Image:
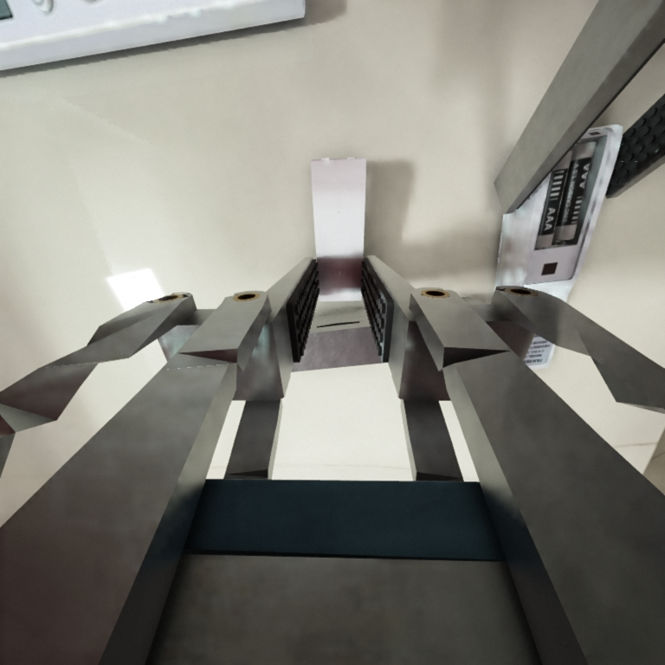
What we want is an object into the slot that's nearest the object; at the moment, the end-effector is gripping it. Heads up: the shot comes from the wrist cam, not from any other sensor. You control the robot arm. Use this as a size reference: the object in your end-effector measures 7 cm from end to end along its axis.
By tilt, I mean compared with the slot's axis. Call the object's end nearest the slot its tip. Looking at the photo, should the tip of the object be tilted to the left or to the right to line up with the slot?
To the right.

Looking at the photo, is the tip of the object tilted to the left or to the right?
To the left.

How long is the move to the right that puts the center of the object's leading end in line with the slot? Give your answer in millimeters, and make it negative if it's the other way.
-3.3

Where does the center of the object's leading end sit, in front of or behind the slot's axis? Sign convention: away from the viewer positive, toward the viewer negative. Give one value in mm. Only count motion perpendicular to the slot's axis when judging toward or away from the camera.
+6.2

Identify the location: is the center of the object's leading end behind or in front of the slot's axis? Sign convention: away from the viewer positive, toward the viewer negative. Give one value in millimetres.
+6.2

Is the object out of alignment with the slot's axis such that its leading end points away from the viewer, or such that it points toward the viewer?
away

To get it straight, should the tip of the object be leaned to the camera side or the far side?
Lean it 8° to the camera side.
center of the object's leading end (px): (340, 300)
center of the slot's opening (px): (337, 324)
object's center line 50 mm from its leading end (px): (338, 206)
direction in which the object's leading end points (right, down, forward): [0.03, 0.88, 0.48]
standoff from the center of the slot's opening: 12.7 mm
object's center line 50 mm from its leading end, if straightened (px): (328, 208)
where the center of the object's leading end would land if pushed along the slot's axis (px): (342, 320)
